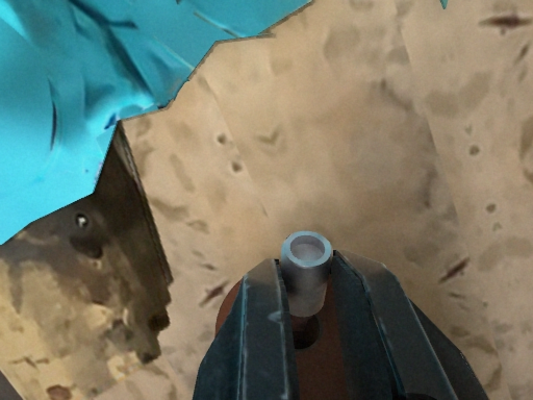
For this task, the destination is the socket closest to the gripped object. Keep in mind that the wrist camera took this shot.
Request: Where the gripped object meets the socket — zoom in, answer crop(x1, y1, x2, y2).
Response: crop(200, 140, 430, 370)
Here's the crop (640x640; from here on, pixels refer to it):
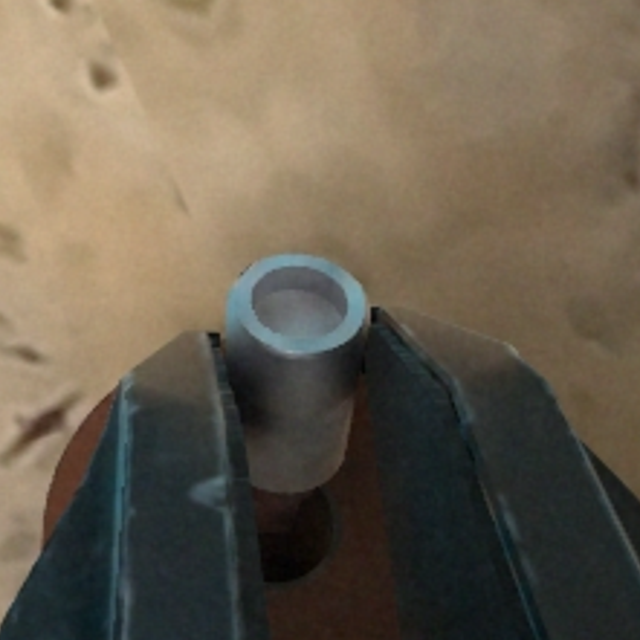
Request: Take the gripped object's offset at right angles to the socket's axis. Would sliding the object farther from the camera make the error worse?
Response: No
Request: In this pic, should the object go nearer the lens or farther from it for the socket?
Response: Farther
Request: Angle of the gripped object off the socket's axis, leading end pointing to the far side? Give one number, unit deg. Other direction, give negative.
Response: -5
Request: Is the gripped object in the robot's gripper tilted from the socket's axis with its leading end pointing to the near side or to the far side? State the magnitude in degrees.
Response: near side, 5 deg
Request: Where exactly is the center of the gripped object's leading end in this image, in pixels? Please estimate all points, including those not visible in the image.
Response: (270, 530)
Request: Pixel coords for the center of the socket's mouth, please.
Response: (271, 522)
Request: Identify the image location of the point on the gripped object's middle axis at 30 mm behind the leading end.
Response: (294, 340)
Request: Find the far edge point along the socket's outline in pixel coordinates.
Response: (276, 465)
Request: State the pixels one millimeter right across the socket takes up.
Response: 9.3
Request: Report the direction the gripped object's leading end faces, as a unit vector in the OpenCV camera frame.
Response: [-0.02, 0.74, 0.67]
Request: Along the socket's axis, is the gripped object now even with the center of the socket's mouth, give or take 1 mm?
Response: no
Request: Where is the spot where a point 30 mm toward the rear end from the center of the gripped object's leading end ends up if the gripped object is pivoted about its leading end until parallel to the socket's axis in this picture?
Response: (288, 363)
